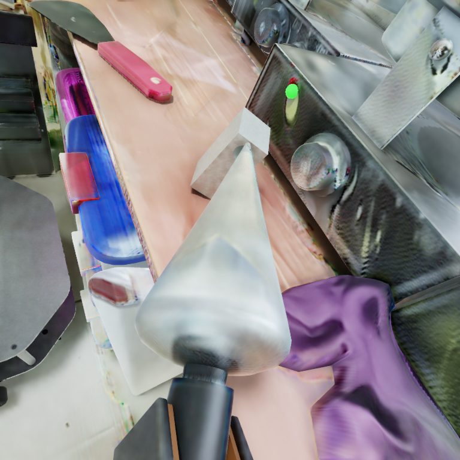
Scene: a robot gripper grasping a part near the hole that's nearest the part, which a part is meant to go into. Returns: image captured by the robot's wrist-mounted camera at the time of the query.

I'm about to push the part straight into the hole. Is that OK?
Not yet. Shift the part 2.0 mm to the left and 10.9 mm further from the camera. Then push it straight in.
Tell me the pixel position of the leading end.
(248, 143)
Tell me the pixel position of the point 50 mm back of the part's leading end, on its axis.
(239, 189)
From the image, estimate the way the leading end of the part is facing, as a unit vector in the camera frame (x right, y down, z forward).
[0.15, -0.78, 0.60]
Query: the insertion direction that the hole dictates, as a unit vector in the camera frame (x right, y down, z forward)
[0.14, -0.78, 0.61]
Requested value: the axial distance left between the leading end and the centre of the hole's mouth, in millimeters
0.5 mm
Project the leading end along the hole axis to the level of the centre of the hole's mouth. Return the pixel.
(248, 142)
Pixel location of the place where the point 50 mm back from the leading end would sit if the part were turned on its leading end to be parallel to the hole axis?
(240, 189)
